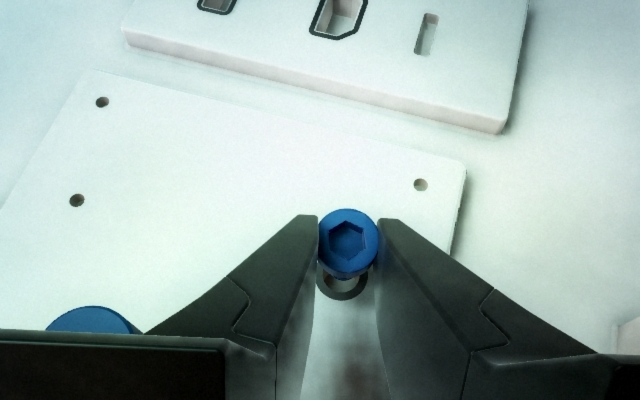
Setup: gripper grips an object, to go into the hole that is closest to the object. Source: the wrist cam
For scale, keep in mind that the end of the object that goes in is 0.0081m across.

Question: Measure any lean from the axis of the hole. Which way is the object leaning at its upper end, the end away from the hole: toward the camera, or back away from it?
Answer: Toward the camera
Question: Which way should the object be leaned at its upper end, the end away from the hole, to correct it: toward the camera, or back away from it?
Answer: Back away from it
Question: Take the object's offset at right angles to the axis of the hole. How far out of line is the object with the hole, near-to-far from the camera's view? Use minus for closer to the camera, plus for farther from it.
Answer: +2.4 mm
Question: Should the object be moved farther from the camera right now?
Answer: No
